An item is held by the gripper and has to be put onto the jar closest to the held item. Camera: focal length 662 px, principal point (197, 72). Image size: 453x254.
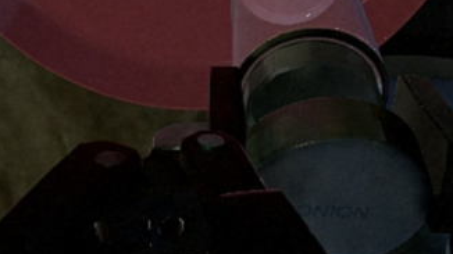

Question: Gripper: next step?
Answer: Swing the item's back end 5 degrees to the near side, pivoting on its leading end. Shift the item 0.39 cm to the far side. Then push it straight on.
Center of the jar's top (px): (313, 118)
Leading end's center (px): (323, 166)
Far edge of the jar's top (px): (322, 170)
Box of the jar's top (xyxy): [242, 59, 385, 171]
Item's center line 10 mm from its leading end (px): (329, 200)
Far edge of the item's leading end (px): (333, 224)
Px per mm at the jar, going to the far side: 3.0
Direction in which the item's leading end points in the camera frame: [0.01, -0.63, 0.78]
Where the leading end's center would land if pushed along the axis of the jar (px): (312, 106)
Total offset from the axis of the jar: 0.39 cm
